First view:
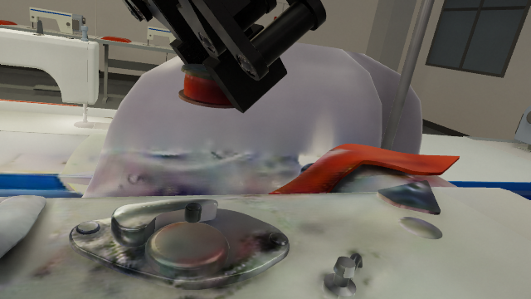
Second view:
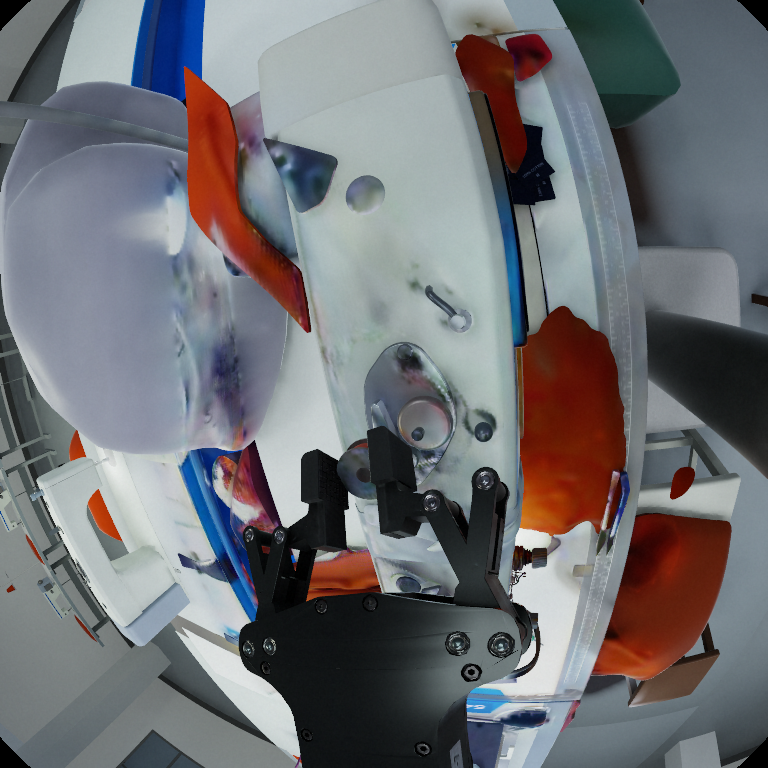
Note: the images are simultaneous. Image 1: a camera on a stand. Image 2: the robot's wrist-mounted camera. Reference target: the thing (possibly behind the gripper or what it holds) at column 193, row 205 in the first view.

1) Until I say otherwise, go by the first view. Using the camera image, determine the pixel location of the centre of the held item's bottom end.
(212, 98)

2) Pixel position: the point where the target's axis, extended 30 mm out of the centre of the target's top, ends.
(202, 118)

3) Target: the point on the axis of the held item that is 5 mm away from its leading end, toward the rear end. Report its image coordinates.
(213, 83)

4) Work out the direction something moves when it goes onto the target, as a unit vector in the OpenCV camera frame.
[-0.16, 0.94, 0.31]

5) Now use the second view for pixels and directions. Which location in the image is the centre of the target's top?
(416, 436)

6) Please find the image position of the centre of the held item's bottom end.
(372, 463)

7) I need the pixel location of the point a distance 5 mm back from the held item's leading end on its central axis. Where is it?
(368, 470)

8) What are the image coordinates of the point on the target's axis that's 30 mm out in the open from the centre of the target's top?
(397, 466)

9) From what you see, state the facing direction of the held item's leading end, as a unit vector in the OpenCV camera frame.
[0.25, -0.28, 0.93]

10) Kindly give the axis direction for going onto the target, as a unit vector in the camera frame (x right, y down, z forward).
[0.32, -0.26, 0.91]

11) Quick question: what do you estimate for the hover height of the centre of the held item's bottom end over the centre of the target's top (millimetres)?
34.9

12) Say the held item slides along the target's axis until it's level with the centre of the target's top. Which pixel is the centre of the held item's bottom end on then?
(399, 429)

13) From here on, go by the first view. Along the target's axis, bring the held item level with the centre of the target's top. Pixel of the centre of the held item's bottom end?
(201, 194)

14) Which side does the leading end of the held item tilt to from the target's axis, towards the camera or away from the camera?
Away

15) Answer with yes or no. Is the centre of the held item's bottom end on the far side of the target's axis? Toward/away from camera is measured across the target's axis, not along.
Yes

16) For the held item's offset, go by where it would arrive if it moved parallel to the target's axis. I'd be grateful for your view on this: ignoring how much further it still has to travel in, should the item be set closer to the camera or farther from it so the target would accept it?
closer

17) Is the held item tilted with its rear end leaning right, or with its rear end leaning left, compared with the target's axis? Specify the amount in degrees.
1° left
